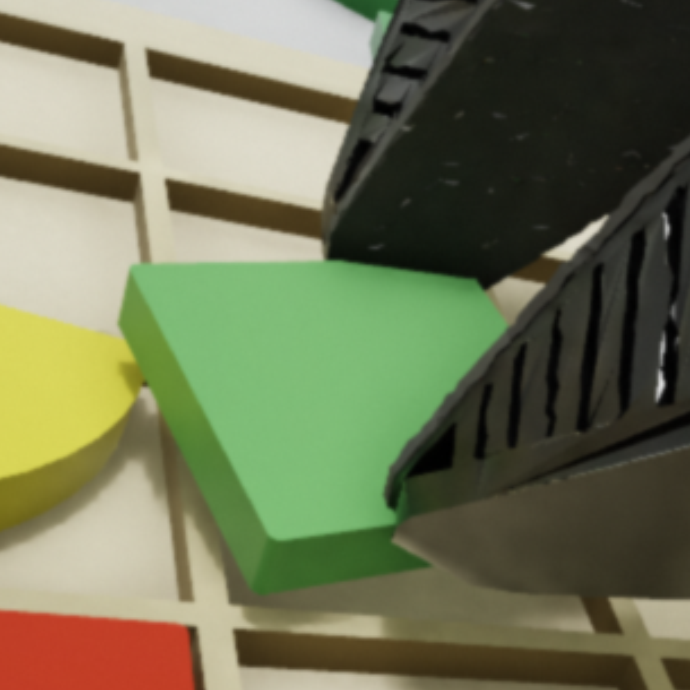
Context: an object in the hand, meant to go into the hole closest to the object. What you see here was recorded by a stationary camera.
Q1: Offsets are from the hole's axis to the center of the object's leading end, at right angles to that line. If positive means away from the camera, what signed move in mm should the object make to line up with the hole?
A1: +1.3 mm
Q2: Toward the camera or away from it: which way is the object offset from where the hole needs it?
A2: Toward
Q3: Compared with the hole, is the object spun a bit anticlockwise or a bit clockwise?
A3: anticlockwise
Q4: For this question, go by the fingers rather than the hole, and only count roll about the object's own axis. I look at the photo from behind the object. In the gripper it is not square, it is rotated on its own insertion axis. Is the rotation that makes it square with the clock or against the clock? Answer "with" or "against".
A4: with
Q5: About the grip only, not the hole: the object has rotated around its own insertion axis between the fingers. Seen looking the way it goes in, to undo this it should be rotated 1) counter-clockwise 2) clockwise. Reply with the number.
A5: 2
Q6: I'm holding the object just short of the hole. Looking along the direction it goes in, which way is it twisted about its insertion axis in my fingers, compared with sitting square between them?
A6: Counterclockwise
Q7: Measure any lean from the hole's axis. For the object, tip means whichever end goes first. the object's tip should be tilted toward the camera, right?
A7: yes
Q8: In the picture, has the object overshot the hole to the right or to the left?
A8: It has overshot to the left.
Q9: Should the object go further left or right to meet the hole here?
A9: right
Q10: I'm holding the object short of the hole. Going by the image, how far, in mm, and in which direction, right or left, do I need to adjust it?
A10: 4.0 mm, right
